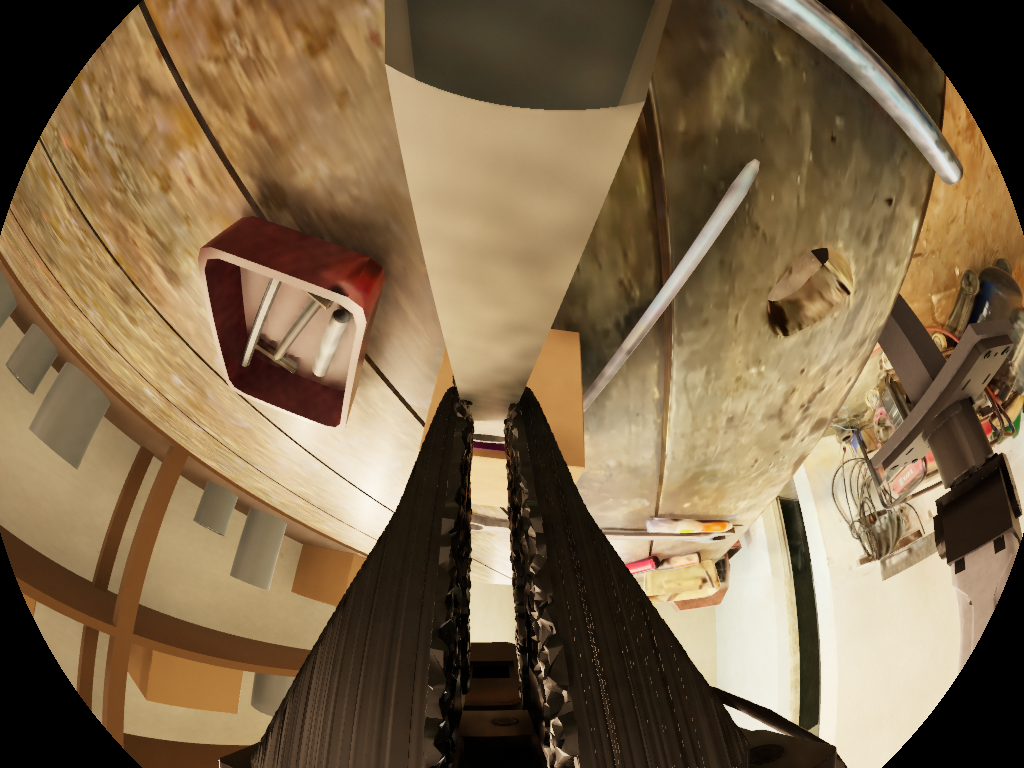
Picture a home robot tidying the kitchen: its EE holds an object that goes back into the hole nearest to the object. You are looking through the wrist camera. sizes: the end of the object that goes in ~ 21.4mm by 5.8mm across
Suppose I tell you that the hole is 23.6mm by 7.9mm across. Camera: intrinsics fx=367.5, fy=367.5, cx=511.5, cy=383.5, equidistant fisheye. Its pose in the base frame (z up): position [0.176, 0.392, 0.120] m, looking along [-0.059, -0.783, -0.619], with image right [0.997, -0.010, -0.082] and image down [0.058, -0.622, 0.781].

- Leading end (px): (486, 433)
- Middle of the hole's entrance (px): (505, 441)
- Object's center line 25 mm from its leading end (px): (488, 420)
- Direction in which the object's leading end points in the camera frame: [-0.08, 0.27, 0.96]
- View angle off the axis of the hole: 29.3°
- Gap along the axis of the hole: 4.6 mm
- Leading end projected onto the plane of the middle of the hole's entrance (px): (486, 440)
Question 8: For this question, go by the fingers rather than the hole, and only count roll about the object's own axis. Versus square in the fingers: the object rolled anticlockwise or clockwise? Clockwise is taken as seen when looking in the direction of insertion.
Clockwise
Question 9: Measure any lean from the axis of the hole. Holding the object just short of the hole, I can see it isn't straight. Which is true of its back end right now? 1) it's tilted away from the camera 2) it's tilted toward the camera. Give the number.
2
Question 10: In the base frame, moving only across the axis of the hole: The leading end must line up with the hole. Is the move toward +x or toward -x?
+x
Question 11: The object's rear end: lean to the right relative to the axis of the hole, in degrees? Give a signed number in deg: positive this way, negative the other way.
1.5
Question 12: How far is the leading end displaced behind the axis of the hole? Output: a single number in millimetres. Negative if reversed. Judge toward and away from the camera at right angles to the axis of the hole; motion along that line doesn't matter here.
-0.4
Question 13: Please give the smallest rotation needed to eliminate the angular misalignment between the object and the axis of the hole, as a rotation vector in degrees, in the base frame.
[-22, 2, 2]
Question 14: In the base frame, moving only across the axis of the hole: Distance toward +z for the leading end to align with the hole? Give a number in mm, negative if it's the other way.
-0.6
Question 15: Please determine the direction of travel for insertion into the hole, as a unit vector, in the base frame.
[-0.09, -1.00, 0.00]
